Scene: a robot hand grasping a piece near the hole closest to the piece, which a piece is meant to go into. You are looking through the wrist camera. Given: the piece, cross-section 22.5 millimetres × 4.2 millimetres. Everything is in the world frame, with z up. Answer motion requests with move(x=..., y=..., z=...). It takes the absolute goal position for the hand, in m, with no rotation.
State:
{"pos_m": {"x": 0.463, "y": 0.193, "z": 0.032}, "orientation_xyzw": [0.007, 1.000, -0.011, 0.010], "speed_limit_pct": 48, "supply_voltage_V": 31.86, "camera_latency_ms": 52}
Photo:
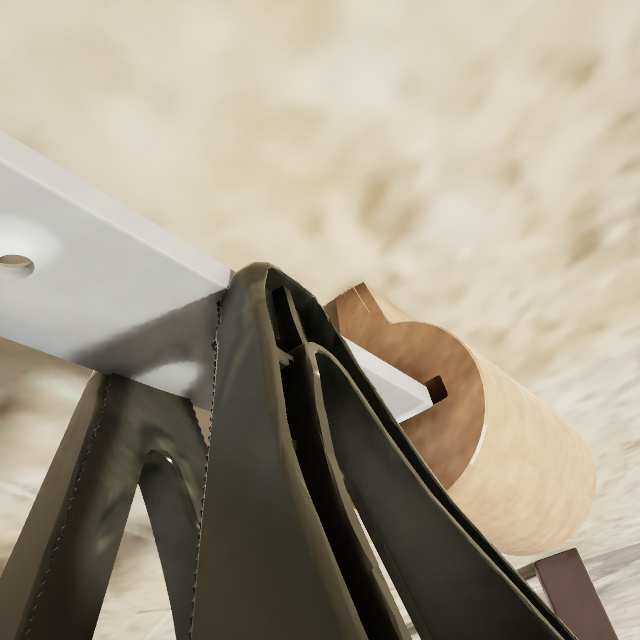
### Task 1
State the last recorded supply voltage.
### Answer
31.86 V
